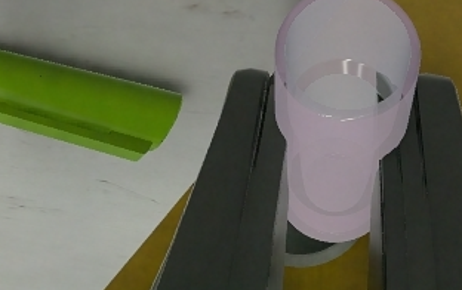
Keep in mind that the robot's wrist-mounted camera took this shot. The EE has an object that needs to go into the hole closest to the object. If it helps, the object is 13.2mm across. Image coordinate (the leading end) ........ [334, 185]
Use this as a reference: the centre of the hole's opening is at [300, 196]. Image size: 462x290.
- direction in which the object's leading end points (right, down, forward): [0.00, 0.36, 0.93]
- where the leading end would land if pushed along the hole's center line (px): [333, 199]
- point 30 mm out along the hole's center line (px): [294, 99]

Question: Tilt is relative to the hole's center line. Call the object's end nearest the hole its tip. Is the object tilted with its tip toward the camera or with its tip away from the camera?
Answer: It's tilted 3° with its tip away from the camera.

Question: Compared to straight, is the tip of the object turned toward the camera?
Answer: No

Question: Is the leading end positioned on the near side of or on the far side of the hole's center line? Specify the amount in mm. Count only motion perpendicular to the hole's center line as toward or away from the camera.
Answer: 0 mm
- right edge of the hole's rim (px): [359, 195]
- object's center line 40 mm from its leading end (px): [348, 49]
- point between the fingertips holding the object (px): [339, 171]

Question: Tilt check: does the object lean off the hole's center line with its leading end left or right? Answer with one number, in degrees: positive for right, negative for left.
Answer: -1
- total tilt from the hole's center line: 3 degrees
